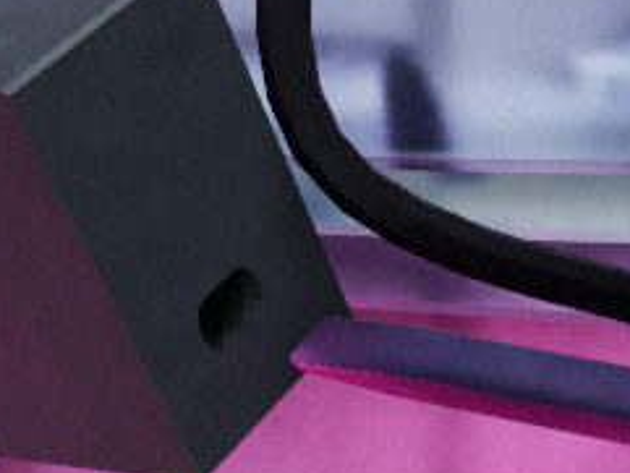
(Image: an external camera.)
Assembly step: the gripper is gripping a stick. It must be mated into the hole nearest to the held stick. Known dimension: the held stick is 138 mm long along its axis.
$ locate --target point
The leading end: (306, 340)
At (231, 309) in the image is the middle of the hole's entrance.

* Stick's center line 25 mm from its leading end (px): (548, 389)
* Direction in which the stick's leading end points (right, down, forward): [-0.90, -0.19, 0.39]
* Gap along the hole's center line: 2.0 mm
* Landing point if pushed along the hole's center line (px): (289, 339)
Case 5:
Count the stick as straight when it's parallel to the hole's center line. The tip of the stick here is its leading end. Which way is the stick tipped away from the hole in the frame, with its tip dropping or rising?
rising
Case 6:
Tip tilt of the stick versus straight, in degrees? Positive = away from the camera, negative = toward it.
-10°
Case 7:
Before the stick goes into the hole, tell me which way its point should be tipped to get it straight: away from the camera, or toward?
Away
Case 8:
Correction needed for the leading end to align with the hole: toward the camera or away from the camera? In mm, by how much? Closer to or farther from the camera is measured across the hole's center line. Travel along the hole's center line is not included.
Toward, 8.1 mm
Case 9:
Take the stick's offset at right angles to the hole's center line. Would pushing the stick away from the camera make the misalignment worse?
Yes
